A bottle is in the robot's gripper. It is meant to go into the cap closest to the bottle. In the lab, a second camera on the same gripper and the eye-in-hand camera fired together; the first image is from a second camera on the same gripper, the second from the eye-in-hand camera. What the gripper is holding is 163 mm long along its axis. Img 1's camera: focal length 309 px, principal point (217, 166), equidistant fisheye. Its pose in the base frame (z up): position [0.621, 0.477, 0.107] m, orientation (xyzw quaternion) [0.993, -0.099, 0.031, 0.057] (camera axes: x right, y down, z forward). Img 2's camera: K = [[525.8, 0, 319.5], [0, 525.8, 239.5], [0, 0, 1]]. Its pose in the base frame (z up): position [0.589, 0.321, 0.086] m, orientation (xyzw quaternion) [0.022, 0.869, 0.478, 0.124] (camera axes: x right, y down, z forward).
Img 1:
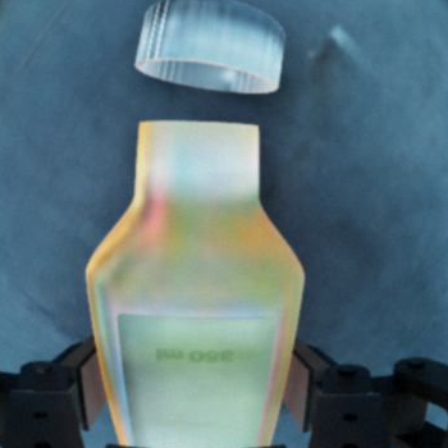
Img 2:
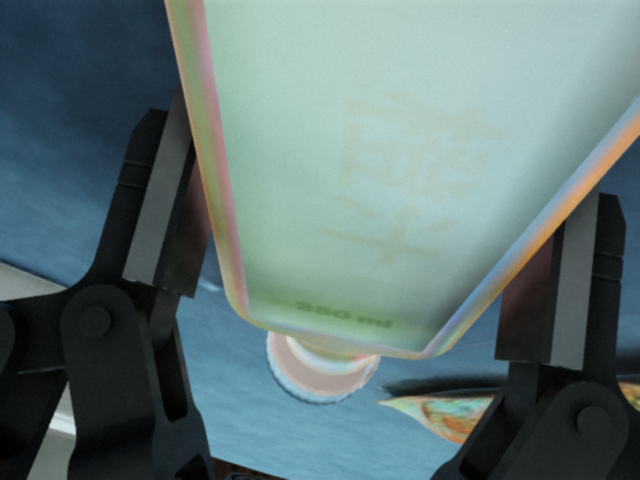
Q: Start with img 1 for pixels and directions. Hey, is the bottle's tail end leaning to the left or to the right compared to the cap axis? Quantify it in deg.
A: Right, 7°

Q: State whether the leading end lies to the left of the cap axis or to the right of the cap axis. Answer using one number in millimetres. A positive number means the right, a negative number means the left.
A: 0.0

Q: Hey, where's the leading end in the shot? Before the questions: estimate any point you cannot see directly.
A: (199, 124)

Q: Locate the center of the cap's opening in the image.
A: (206, 78)

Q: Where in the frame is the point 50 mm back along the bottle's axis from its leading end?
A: (194, 289)

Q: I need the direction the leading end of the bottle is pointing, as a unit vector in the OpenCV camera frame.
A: [0.04, -1.00, -0.09]

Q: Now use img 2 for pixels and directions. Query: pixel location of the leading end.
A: (334, 325)

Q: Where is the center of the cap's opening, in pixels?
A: (326, 337)

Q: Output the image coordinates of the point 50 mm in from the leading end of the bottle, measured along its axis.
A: (353, 252)

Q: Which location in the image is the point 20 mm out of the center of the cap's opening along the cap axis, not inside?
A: (339, 317)

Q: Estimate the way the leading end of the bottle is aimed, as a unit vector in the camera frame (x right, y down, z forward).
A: [-0.07, 0.50, 0.86]

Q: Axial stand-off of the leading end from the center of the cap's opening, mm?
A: 13.2 mm

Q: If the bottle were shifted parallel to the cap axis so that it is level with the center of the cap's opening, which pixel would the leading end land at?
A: (326, 338)

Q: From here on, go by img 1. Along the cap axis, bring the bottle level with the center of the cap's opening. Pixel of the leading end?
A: (206, 78)

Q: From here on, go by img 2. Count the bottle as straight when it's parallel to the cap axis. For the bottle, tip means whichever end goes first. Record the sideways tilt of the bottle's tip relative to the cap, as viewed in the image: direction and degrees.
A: Right, 7°

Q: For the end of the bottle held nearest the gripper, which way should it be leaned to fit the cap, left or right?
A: right
